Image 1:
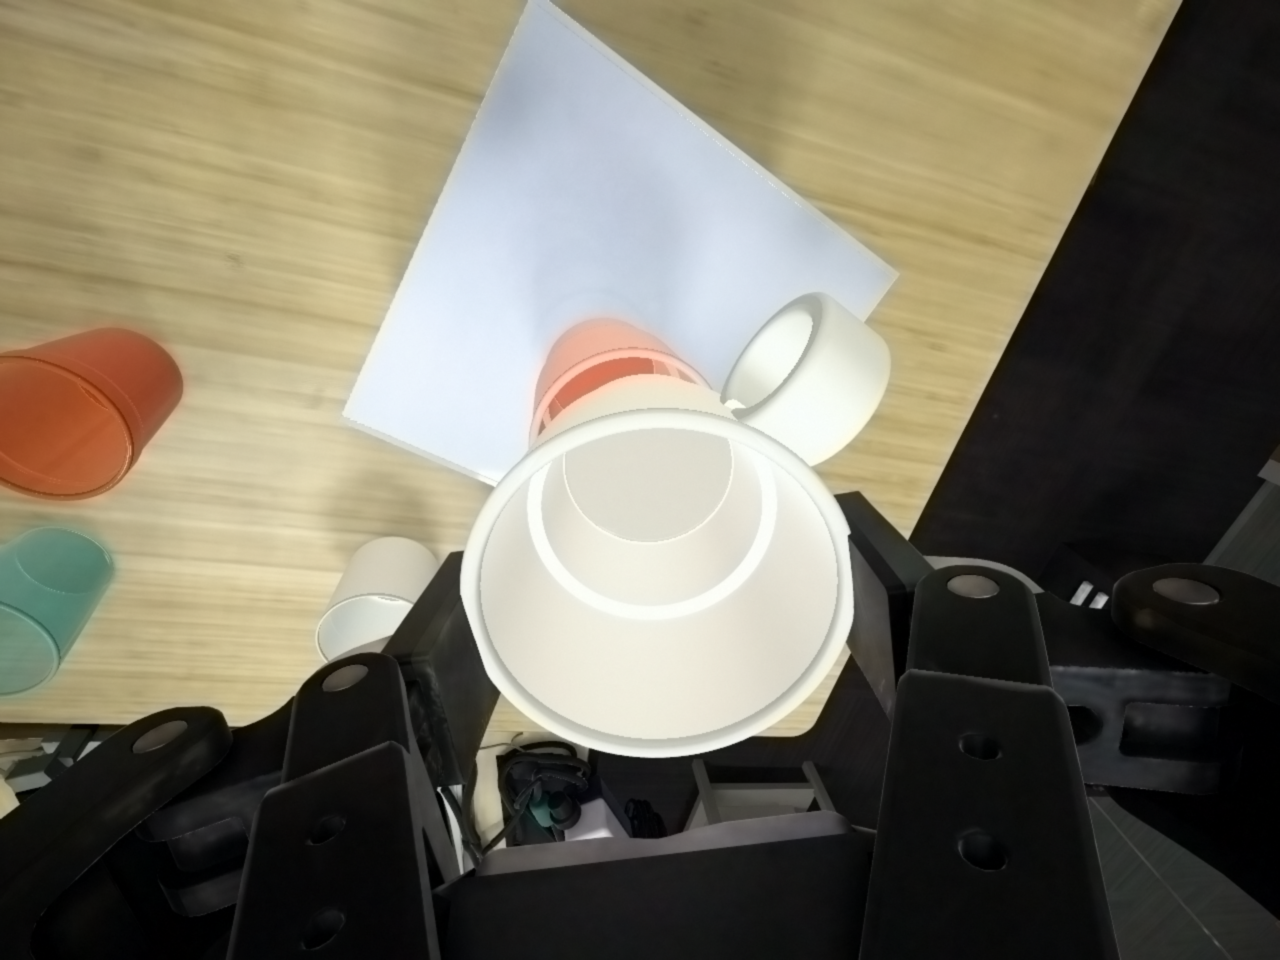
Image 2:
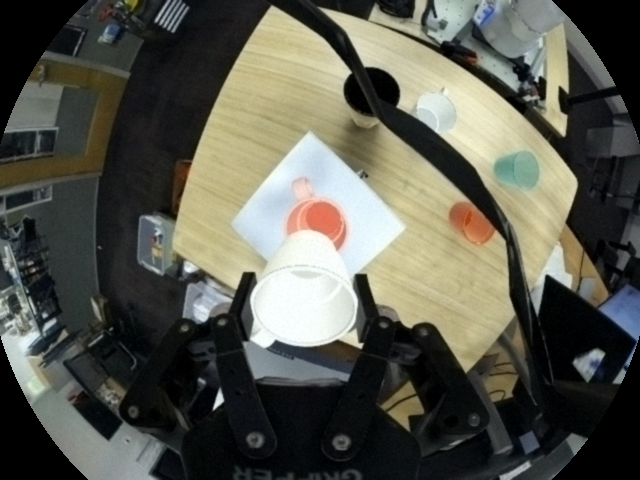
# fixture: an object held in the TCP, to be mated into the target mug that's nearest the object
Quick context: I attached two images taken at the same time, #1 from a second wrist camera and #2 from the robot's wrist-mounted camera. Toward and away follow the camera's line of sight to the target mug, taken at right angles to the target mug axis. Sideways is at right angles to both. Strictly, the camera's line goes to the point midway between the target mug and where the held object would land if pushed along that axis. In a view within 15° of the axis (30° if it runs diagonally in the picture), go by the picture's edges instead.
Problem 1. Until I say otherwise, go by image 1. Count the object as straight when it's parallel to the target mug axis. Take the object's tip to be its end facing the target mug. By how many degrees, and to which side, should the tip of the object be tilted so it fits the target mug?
6° to the left
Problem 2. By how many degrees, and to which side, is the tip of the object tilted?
6° to the right
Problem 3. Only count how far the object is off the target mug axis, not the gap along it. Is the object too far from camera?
No
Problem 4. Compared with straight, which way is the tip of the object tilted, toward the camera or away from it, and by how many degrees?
Away from the camera, 11°
